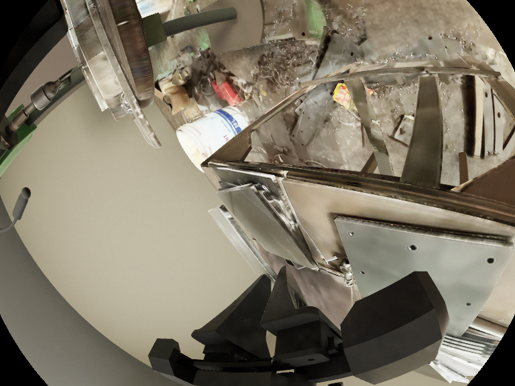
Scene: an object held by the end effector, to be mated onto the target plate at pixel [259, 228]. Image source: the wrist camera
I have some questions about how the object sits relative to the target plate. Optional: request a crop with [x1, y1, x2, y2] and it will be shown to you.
[160, 110, 420, 370]
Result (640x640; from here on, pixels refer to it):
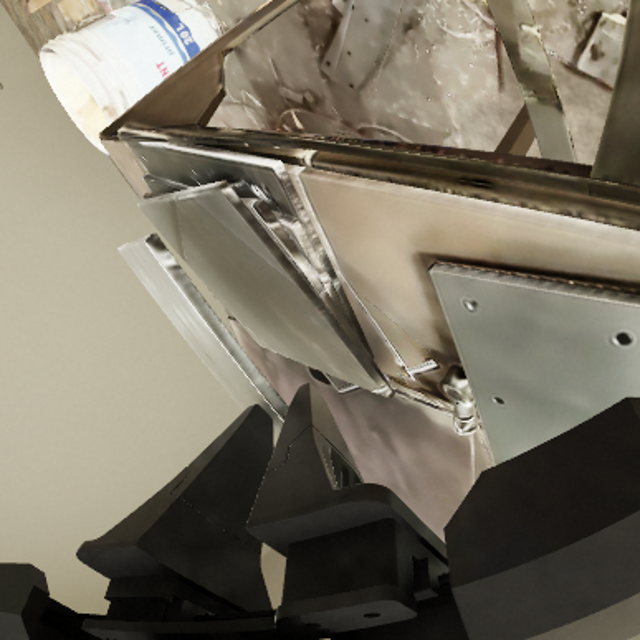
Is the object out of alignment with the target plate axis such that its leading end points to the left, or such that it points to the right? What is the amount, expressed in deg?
Right, 7°
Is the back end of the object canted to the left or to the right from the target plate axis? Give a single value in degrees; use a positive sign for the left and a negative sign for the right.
+7
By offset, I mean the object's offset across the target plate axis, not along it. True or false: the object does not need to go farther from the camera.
False
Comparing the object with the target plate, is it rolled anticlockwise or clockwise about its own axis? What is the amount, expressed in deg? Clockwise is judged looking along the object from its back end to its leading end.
Anticlockwise, 7°
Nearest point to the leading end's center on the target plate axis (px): (195, 342)
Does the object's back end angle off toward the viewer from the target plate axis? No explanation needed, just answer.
No
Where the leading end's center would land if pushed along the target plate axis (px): (279, 298)
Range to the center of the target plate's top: 24.7 cm
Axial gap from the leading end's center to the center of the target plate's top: 36.5 mm
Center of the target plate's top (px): (245, 291)
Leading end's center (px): (223, 358)
